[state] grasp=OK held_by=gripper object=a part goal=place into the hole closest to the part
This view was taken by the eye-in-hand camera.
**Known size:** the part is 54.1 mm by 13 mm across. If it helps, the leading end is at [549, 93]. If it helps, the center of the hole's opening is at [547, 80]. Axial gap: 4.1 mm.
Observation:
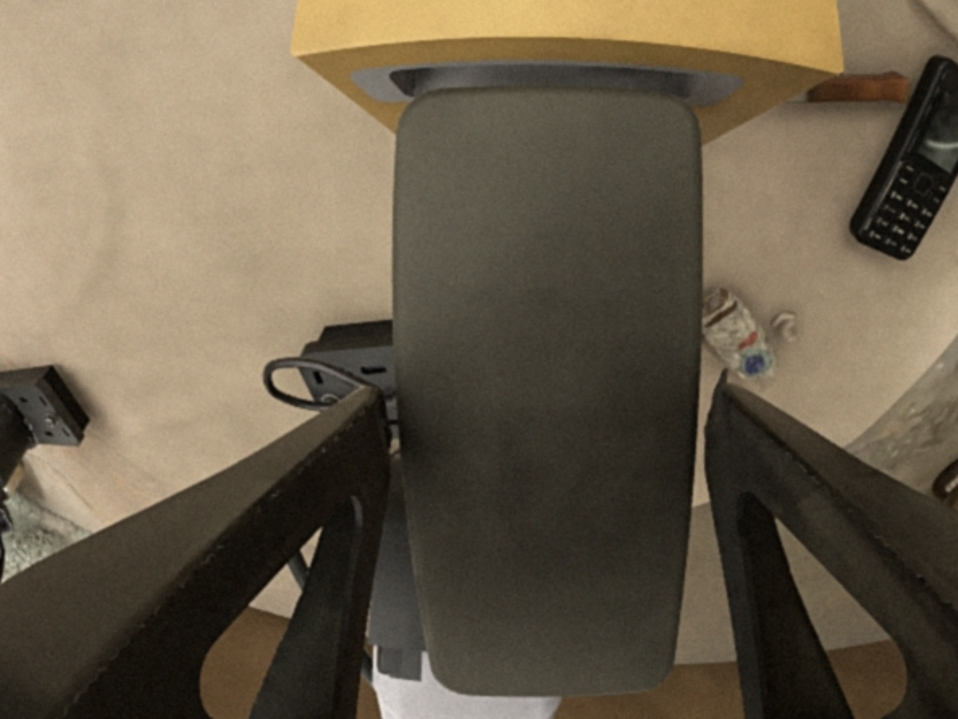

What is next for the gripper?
Swing the part's rear end 4° away from the camera, pivoting on its leading end. Move the part 4.7 mm away from the camera. Then guide it straight in.

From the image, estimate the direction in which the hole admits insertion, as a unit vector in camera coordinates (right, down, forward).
[0.01, -0.98, -0.19]

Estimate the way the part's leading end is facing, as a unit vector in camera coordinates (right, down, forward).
[0.00, -0.99, -0.11]

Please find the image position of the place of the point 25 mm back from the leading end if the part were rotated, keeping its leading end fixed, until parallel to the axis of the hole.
[547, 226]

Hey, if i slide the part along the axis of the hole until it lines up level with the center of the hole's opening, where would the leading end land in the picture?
[549, 72]
